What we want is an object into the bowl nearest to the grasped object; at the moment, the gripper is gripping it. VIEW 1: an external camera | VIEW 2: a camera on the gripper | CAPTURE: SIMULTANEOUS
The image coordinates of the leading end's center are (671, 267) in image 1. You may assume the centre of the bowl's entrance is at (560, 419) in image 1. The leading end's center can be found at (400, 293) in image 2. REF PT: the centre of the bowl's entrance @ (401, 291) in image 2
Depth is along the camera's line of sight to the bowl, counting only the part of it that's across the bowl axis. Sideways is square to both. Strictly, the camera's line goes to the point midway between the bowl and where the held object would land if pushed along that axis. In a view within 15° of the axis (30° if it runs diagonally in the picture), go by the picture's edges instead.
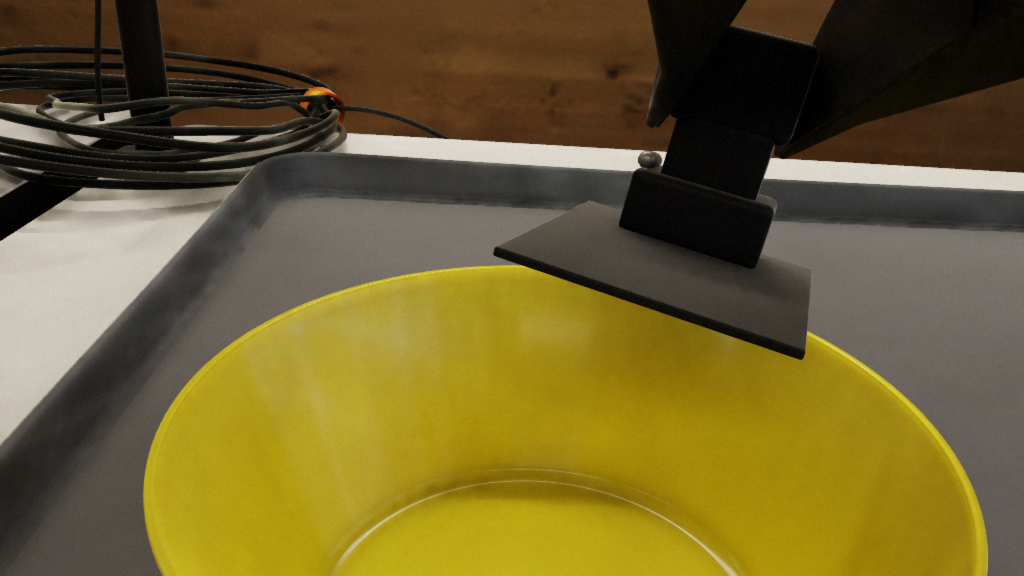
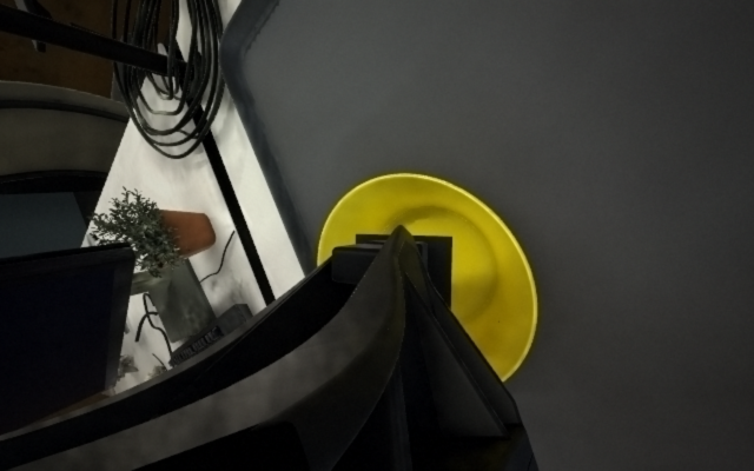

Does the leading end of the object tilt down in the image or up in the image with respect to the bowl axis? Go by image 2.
Down
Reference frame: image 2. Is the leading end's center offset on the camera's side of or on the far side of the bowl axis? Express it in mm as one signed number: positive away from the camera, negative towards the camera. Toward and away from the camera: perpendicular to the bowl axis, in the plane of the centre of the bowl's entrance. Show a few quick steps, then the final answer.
Image 2: leading end at (400, 293), bowl at (401, 291)
Image 1: leading end at (671, 267), bowl at (560, 419)
Let g be the gap along the axis, d the offset away from image 2's camera, and s the offset downward in image 2
s ≈ 0.5 mm
In image 2 it looks 1.3 mm out along the axis: 0.59 g + 0.81 d = 1.3
In image 1 it looks 35.7 mm out along the axis: 0.83 g - 0.26 d - 0.49 s = 35.7
Solving: g = 35.7 mm, d = -24.4 mm
=> -24.4
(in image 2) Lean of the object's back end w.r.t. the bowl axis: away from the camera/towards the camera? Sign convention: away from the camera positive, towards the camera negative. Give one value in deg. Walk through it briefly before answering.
If it were straight, the object would be seen about 37° from end-on
It's seen about 24° from end-on
Its back end leans 37 - 24 = 13° towards the camera, so its leading end points away from the camera
=> -13
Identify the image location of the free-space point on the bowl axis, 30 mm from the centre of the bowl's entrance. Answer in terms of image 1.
(571, 302)
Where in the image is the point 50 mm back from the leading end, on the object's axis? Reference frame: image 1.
(742, 40)
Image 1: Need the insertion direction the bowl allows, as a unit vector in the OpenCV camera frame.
[-0.05, 0.91, 0.42]
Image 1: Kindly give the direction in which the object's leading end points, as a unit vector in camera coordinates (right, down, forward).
[-0.23, 0.92, 0.31]
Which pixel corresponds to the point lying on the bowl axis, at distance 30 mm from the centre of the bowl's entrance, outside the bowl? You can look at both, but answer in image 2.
(381, 308)
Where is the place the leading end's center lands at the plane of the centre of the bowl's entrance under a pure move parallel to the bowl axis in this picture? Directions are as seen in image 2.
(422, 274)
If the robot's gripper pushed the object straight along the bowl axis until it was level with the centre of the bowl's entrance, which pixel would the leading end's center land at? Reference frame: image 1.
(652, 402)
